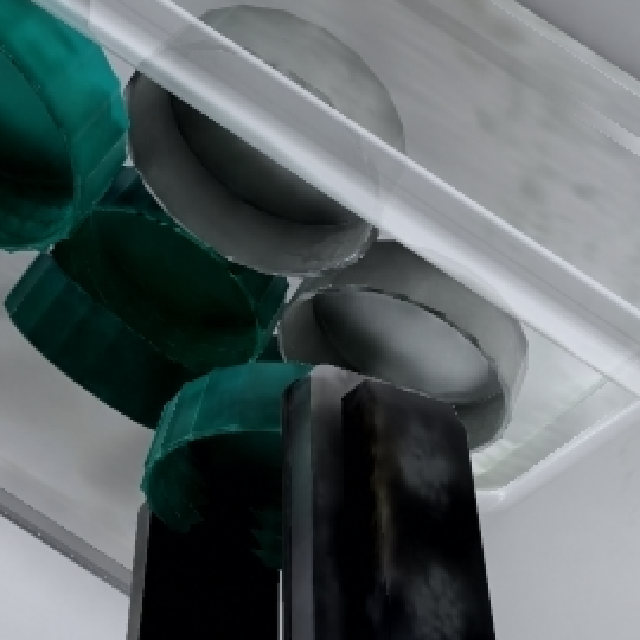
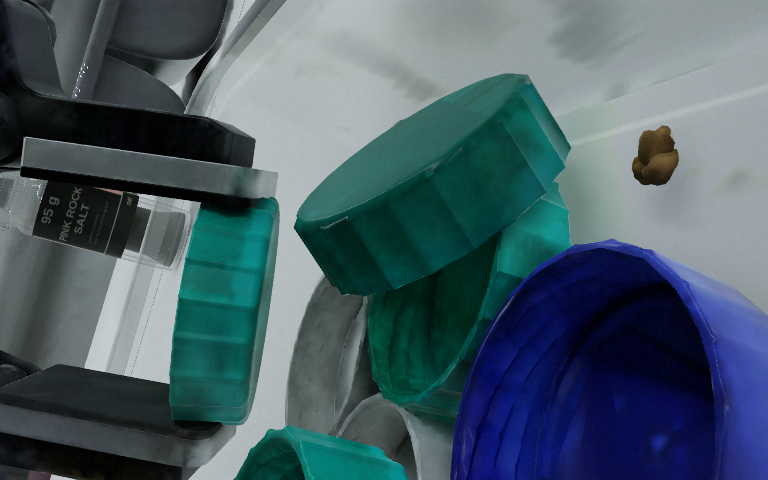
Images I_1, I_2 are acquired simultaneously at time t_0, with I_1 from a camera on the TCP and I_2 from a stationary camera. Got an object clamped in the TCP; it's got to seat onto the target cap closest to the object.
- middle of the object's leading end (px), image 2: (265, 310)
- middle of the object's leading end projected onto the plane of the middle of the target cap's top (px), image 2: (342, 329)
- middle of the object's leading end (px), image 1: (293, 435)
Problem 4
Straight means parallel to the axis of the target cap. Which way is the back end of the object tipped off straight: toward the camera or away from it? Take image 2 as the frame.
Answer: The back end is tipped away from the camera.
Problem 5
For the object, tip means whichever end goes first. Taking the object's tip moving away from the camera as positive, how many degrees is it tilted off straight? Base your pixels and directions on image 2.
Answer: -16.6°
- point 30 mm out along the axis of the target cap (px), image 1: (311, 541)
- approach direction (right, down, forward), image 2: [0.90, 0.27, 0.35]
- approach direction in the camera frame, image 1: [0.38, -0.65, 0.66]
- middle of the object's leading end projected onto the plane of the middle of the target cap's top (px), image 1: (332, 363)
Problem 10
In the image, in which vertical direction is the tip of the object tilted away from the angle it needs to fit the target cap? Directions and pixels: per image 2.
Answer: Up
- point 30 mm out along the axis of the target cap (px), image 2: (165, 315)
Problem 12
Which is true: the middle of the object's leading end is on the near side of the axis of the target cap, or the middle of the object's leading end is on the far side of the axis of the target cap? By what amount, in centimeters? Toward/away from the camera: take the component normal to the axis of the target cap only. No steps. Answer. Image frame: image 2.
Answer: near side, 0.84 cm
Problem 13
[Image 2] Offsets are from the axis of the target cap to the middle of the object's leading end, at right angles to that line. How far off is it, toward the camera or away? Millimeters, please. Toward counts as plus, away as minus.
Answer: +8.4 mm
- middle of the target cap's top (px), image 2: (321, 352)
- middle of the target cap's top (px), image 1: (389, 378)
